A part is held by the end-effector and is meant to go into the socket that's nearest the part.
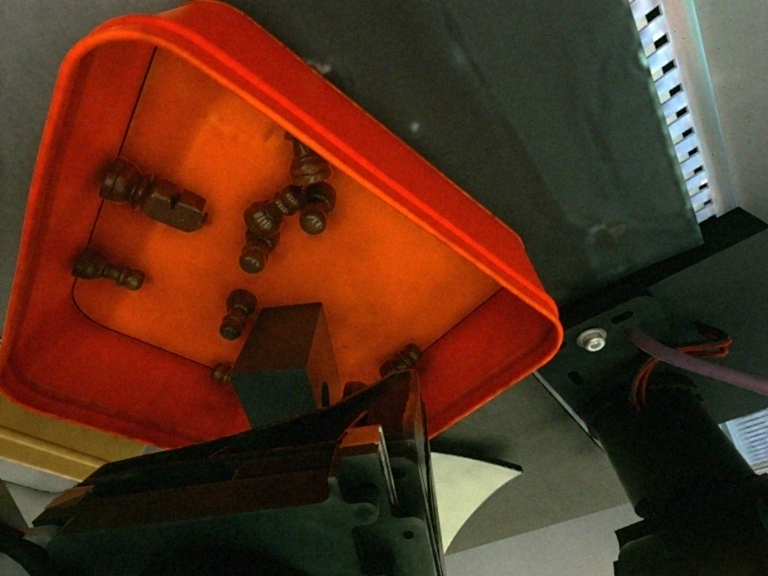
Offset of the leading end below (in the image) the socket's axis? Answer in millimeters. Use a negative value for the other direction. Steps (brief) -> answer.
Leading end at (349, 397), socket at (325, 399)
Gap along the axis ≈ 12.1 mm
Pushed straight in, it lands at (325, 400)
Its miss has a component of 1.0 px down in the image
Scale that way ≈ 2.03 px/mm
Offset = 1.0 / 2.03 = 0.5 mm
So: 0.5
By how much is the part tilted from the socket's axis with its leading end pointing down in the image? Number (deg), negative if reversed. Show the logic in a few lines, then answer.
Leading end at (349, 397)
10 mm back along its center line: (367, 397)
If it were straight, that would be at (368, 395)
The difference has a component of 1.0 px down in the image
At about 2.06 px/mm, that's 1.0 / 2.06 = 0.5 mm
Its rear end leans asin(0.5 / 10) = 3° that way, so its leading end points up in the image
So: -3
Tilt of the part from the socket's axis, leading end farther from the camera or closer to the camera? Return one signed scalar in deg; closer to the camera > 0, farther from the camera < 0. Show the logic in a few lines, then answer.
If it were straight, the part would be seen about 81° from end-on
It's seen about 66° from end-on
Its rear end leans 81 - 66 = 15° closer to the camera, so its leading end points farther from the camera
So: -15
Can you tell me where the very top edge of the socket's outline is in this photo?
(324, 380)
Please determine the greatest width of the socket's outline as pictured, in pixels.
37 px
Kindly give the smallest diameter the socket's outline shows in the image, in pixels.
8 px
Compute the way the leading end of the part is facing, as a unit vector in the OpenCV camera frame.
[-0.95, 0.12, 0.29]
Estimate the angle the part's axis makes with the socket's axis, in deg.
14°
